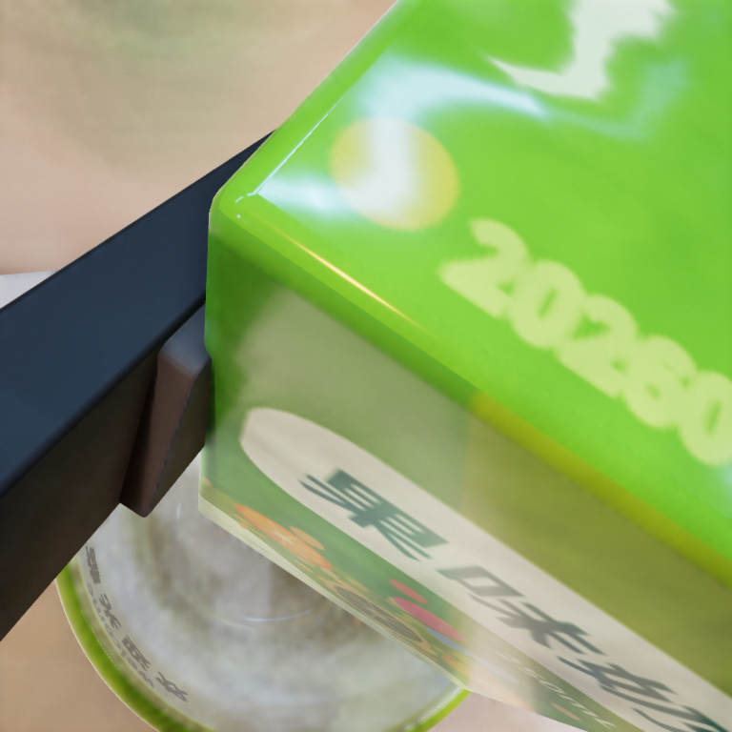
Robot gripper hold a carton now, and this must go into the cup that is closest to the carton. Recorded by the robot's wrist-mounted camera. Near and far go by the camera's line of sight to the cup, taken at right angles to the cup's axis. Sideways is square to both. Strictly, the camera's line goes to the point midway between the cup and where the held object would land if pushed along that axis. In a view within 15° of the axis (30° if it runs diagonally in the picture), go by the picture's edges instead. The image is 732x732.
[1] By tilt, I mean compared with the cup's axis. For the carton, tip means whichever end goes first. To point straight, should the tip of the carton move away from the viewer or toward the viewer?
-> toward

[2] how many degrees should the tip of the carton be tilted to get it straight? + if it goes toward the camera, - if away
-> +5°

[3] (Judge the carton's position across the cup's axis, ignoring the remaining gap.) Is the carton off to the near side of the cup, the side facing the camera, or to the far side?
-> far
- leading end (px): [381, 511]
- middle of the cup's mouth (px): [323, 485]
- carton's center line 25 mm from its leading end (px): [420, 493]
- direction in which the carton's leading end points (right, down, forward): [-0.25, 0.33, 0.91]

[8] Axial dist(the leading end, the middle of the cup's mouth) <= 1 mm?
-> no
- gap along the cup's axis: 8.7 mm
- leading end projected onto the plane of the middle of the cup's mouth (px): [368, 516]
